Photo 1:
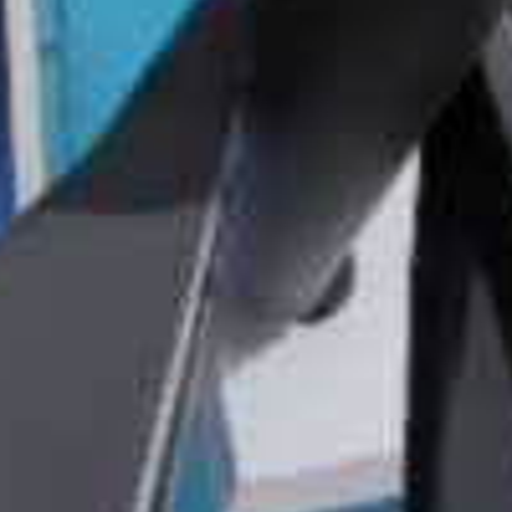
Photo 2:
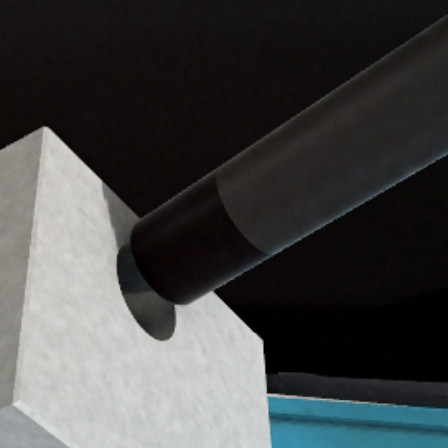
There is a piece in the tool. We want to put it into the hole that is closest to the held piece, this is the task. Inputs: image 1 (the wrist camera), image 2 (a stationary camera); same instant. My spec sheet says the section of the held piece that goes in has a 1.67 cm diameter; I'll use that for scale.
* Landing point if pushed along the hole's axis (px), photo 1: [270, 274]
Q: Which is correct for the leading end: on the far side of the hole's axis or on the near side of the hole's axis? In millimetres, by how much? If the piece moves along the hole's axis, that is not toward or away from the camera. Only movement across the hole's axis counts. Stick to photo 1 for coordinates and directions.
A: 2.4 mm to the near side
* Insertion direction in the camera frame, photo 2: [-0.78, 0.40, 0.48]
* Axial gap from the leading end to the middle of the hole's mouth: 2.8 mm
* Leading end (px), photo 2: [159, 264]
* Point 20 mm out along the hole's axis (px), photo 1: [315, 218]
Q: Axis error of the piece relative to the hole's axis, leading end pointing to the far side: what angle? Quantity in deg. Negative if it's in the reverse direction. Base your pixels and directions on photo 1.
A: 8
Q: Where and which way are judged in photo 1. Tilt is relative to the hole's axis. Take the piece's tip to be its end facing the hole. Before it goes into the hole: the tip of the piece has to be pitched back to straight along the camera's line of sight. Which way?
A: Toward the lens
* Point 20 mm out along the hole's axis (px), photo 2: [249, 246]
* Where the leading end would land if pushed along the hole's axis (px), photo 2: [146, 270]
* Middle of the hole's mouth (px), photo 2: [146, 291]
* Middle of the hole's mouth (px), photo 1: [298, 268]
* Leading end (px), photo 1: [272, 268]
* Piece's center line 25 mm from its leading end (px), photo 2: [278, 190]
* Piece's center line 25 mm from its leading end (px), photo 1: [287, 228]
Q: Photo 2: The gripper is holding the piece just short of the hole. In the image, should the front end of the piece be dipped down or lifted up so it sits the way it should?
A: up
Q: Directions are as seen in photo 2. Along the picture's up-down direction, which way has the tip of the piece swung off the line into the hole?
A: Downward
